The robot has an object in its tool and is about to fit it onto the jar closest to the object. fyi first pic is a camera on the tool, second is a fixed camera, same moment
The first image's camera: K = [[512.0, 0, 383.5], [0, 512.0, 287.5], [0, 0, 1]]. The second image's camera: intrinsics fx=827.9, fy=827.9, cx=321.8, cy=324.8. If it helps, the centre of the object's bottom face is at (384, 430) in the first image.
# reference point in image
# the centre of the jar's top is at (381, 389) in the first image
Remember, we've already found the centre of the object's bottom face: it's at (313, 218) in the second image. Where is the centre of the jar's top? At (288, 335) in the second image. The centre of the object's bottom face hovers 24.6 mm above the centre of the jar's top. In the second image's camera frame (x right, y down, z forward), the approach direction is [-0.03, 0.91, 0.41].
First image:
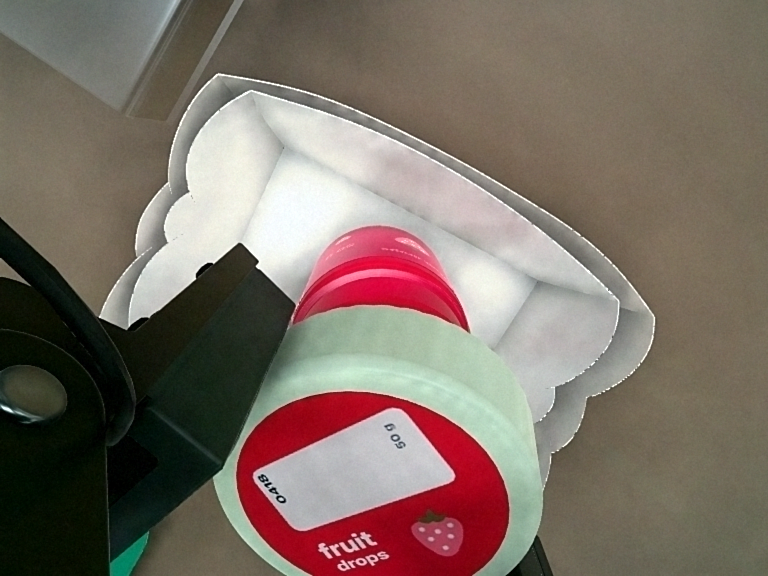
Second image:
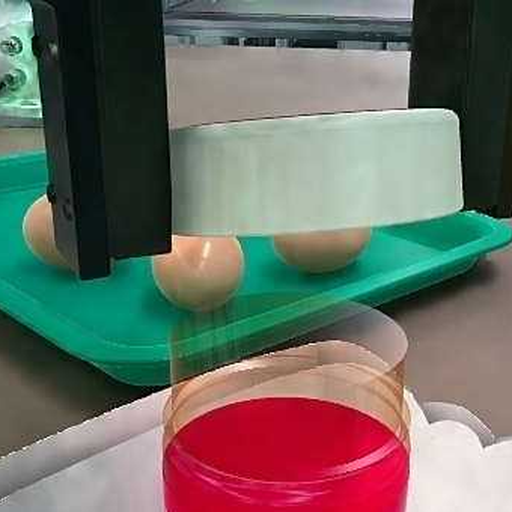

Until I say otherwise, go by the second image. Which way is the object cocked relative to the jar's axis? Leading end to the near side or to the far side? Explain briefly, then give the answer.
If it were straight, the object would be seen about 73° from end-on
It's seen about 85° from end-on
Its tail end leans 85 - 73 = 12° to the far side, so its leading end points to the near side
Answer: near side
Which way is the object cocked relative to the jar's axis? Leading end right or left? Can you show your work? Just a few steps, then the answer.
Leading end at (313, 218)
10 mm back along its center line: (309, 163)
If it were straight, that would be at (314, 165)
The difference has a component of 5.2 px left
At about 5.47 px/mm, that's 5.2 / 5.47 = 1.0 mm
Its tail end leans asin(1.0 / 10) = 6° that way, so its leading end points right
Answer: right
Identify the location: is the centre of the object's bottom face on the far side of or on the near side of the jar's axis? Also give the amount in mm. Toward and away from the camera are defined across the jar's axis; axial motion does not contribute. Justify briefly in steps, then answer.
The second image: leading end at (313, 218), jar at (288, 335)
The first image: leading end at (384, 430), jar at (381, 389)
Let g be the gap along the axis, d the offset away from the second image's camera, and s the offset to the right in the second image
s ≈ 4.3 mm
In the second image it looks 21.9 mm out along the axis: 0.91 g + 0.42 d - 0.01 s = 21.9
In the first image it looks 0.1 mm across the axis (right is positive): -0.98 d - 0.21 s = 0.1
Solving: g = 24.6 mm, d = -1.0 mm
Answer: 1.0 mm to the near side
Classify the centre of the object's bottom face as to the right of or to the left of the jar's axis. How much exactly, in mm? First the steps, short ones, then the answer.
Leading end at (313, 218), jar at (288, 335)
Gap along the axis ≈ 24.6 mm
Pushed straight on, it lands at (310, 337)
Its miss has a component of 21.6 px right
Scale that way ≈ 5.02 px/mm
Offset = 21.6 / 5.02 = 4.3 mm
Answer: 4.3 mm right
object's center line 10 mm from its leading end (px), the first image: (376, 469)
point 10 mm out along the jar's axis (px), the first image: (382, 411)
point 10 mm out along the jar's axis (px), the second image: (289, 288)
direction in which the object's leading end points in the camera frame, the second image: [0.07, 0.97, 0.21]
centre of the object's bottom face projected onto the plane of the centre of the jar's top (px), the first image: (381, 372)
